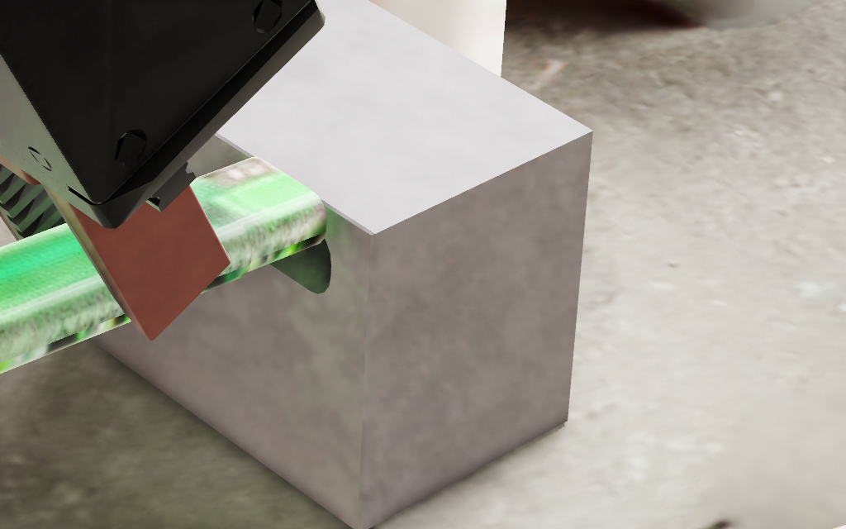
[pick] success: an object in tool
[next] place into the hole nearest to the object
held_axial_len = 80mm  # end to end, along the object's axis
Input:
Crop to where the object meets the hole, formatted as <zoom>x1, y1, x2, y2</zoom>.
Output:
<zoom>0, 0, 460, 460</zoom>
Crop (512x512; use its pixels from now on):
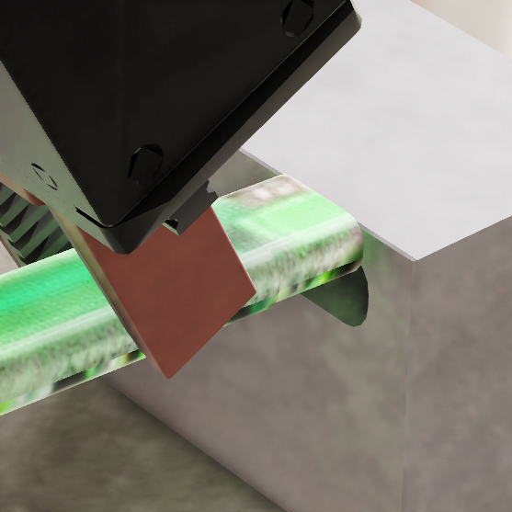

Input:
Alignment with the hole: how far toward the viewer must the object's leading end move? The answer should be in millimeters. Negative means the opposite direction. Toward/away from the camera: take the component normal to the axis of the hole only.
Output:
-8.1

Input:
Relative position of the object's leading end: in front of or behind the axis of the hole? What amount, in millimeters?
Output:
8.1 mm in front

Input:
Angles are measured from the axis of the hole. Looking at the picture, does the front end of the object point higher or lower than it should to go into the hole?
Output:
lower

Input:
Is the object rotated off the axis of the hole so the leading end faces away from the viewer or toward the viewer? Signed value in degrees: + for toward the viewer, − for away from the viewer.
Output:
-2

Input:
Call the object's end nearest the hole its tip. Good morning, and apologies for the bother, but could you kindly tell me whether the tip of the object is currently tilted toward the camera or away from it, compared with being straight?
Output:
Away

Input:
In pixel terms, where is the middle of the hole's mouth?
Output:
[313, 265]

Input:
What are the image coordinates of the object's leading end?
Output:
[317, 222]

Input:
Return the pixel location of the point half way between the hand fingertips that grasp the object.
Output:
[136, 278]

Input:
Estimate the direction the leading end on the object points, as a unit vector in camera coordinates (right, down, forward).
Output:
[0.73, -0.30, 0.62]

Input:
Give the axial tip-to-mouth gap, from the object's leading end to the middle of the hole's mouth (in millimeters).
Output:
1.5

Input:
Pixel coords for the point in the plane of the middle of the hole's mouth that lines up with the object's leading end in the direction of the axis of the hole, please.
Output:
[324, 219]
